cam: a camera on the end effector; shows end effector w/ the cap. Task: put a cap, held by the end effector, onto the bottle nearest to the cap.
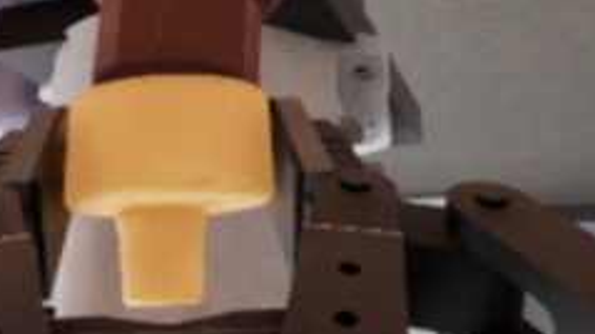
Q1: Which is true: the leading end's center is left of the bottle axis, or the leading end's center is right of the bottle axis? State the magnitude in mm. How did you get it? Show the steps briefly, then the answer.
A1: Leading end at (169, 100), bottle at (174, 90)
Gap along the axis ≈ 3.5 mm
Pushed straight on, it lands at (170, 83)
Its miss has a component of 4.3 px left
Scale that way ≈ 4.82 px/mm
Offset = 4.3 / 4.82 = 0.9 mm
Final answer: left, 0.9 mm
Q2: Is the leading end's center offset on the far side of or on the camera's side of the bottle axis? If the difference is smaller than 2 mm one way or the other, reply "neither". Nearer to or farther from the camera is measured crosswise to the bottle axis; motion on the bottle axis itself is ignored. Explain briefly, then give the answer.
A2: Leading end at (169, 100), bottle at (174, 90)
Gap along the axis ≈ 3.5 mm
Pushed straight on, it lands at (170, 83)
Its miss has a component of 5.8 px towards the camera
Scale that way ≈ 1.7 px/mm
Offset = 5.8 / 1.7 = 3.4 mm
Final answer: camera's side
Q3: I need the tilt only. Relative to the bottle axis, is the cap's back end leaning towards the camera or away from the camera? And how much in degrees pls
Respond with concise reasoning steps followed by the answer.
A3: If it were straight, the cap would be seen about 70° from end-on
It's seen about 76° from end-on
Its back end leans 76 - 70 = 6° away from the camera, so its leading end points towards the camera
Final answer: away, 6°
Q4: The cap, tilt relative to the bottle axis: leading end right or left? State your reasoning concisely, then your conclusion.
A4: Leading end at (169, 100)
30 mm back along its center line: (175, 253)
If it were straight, that would be at (158, 251)
The difference has a component of 16.6 px right
At about 5.29 px/mm, that's 16.6 / 5.29 = 3.1 mm
Its back end leans asin(3.1 / 30) = 6° that way, so its leading end points left
Final answer: left
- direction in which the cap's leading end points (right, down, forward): [-0.04, -0.95, 0.32]
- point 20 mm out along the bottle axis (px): (167, 184)
